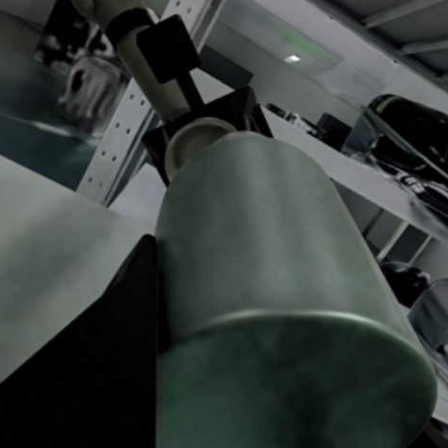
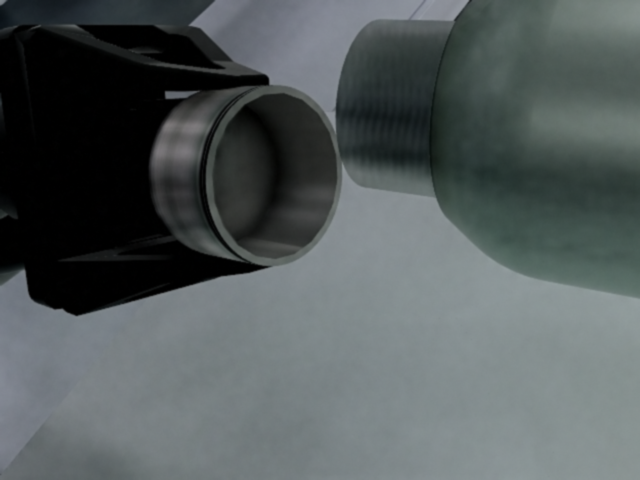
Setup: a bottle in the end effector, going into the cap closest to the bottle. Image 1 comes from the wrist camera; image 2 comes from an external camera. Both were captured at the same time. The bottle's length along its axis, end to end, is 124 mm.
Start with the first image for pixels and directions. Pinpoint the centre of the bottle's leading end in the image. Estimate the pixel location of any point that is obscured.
(243, 169)
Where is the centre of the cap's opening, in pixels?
(207, 163)
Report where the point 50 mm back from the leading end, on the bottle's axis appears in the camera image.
(250, 227)
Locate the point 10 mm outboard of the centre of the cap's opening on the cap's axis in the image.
(206, 166)
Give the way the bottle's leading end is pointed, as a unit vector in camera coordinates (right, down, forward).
[-0.03, -0.50, 0.86]
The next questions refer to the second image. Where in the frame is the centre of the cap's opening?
(279, 176)
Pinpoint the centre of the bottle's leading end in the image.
(377, 105)
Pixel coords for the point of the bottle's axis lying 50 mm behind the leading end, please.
(578, 122)
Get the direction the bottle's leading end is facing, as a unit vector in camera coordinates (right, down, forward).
[-0.85, -0.16, 0.49]
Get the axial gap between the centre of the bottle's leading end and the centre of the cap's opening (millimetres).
33 mm
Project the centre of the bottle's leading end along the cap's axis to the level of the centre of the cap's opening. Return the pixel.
(289, 106)
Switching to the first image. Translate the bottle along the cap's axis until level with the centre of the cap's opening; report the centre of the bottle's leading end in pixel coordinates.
(240, 158)
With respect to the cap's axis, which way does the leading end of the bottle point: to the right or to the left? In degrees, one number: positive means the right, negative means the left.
-1
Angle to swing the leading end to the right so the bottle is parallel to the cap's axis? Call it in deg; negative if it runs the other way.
1
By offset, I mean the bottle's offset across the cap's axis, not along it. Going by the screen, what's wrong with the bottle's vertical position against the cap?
It's high
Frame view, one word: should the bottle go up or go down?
down
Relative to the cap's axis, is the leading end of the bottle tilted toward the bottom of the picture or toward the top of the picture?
up
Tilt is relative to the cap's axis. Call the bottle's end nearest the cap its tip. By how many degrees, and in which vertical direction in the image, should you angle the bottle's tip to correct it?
15° down
